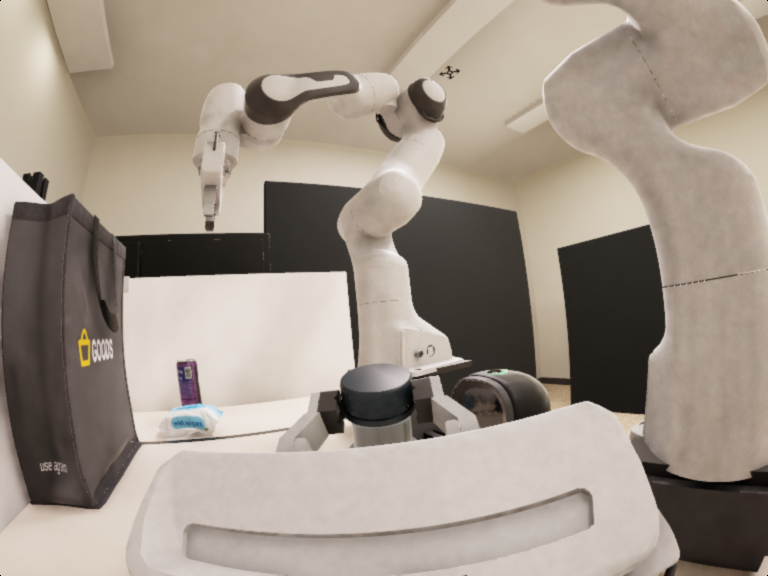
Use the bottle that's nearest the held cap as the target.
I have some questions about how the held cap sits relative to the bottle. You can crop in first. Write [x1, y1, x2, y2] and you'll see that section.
[320, 350, 450, 480]
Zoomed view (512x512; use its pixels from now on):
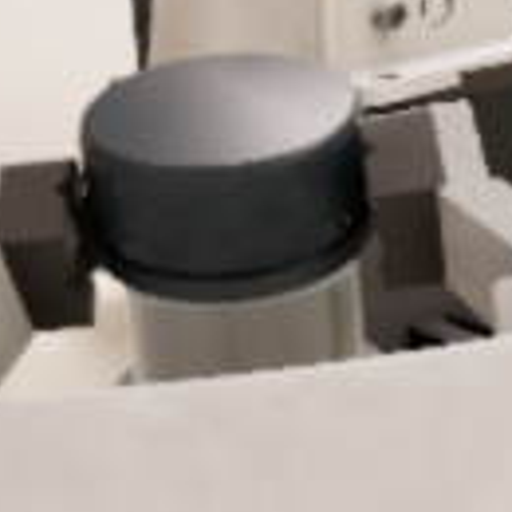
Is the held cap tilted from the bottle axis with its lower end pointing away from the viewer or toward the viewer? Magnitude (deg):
Away, 14.9 deg
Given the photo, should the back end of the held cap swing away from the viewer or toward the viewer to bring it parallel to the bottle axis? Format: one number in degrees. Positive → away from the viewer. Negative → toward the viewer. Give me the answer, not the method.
14.9
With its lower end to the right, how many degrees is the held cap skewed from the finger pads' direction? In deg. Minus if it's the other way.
-4.2
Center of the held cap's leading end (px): (232, 227)
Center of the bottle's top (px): (239, 269)
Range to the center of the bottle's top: 18.6 cm
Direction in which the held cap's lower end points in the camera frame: [0.09, 0.98, 0.16]
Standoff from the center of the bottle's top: 6 mm
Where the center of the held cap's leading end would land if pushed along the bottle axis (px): (237, 270)
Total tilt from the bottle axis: 14.9 deg
